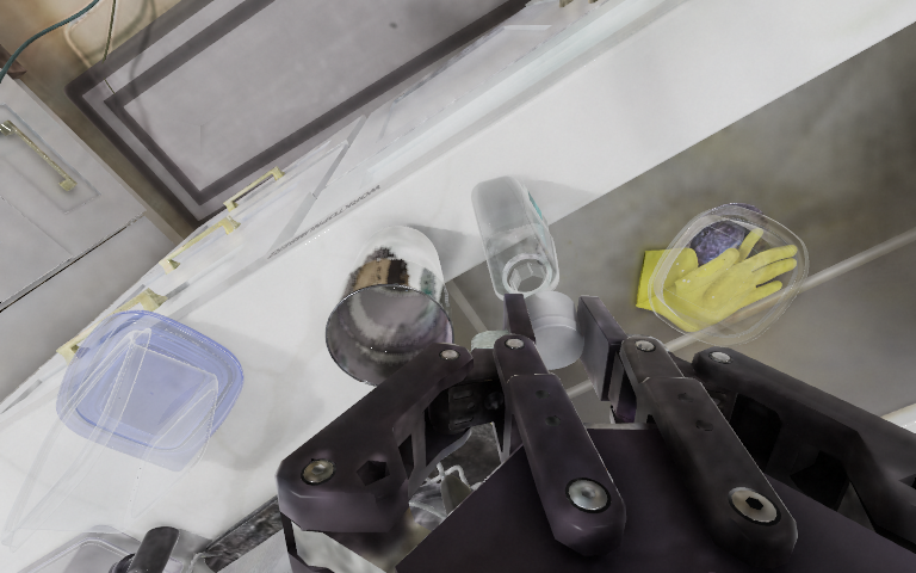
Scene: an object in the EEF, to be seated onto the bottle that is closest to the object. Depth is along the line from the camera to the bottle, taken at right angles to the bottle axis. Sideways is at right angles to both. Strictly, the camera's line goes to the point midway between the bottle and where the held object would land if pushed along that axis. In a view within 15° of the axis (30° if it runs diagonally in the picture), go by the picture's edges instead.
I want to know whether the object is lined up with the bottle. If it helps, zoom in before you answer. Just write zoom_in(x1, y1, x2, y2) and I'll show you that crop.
zoom_in(430, 180, 630, 380)
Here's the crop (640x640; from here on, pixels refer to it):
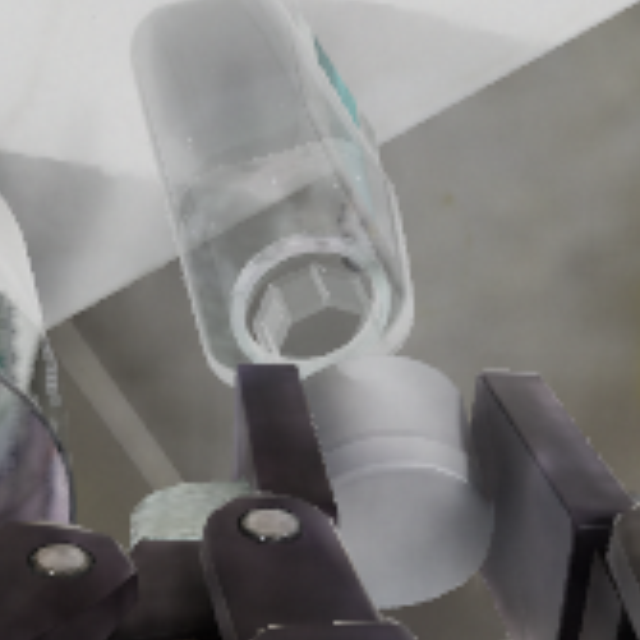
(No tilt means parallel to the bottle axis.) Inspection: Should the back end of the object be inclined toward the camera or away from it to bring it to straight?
The back end should be inclined 7° toward the camera.
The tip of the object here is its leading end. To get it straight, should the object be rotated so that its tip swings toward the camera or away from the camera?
Away from the camera
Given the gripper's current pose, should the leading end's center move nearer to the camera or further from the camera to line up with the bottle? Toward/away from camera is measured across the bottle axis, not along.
further
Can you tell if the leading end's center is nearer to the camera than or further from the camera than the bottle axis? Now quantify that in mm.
9 mm nearer
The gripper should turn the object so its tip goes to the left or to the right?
So the tip goes to the left.
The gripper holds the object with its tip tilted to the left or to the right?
The tip is tilted to the right.
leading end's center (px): (368, 426)
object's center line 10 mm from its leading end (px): (380, 485)
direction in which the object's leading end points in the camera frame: [0.02, -0.63, 0.77]
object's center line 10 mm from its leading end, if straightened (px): (388, 474)
